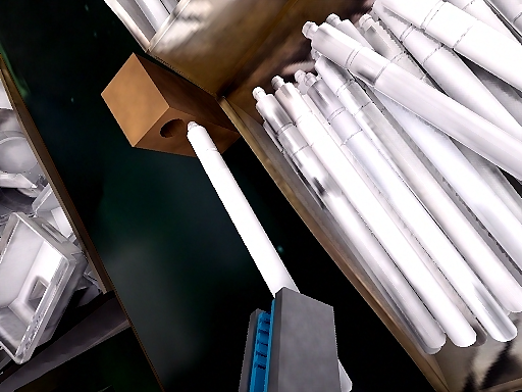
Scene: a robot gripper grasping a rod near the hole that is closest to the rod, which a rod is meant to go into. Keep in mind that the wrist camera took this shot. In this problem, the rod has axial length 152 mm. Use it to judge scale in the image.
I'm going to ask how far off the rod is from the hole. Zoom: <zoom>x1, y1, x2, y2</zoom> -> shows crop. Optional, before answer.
<zoom>130, 90, 240, 200</zoom>
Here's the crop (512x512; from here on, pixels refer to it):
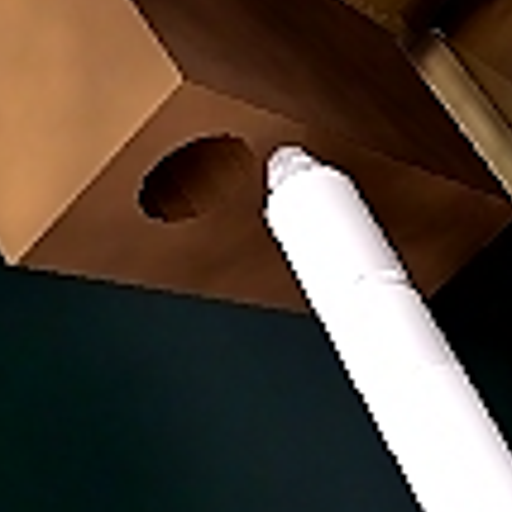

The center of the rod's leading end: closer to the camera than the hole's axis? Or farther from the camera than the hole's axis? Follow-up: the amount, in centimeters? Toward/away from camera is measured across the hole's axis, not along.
0.5 cm farther

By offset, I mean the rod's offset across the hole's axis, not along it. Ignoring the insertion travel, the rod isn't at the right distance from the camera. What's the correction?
Bring it closer to the camera.

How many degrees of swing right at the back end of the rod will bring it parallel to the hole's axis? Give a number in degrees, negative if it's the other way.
+4

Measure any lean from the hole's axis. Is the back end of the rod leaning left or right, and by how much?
Left, 4°

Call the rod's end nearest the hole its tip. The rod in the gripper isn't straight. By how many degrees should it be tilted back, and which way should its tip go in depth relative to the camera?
16°, tip toward the camera

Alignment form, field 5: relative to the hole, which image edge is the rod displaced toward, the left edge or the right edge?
Right edge

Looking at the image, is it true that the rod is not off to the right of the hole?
No

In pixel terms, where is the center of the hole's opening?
[197, 179]

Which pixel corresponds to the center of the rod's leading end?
[288, 163]

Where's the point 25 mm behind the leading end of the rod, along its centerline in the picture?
[361, 292]

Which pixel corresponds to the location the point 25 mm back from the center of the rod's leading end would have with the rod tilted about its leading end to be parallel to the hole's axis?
[389, 312]

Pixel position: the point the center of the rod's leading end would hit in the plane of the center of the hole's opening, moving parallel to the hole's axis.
[281, 153]

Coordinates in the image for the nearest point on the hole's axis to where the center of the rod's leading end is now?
[204, 189]

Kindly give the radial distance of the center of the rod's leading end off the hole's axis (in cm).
1.2
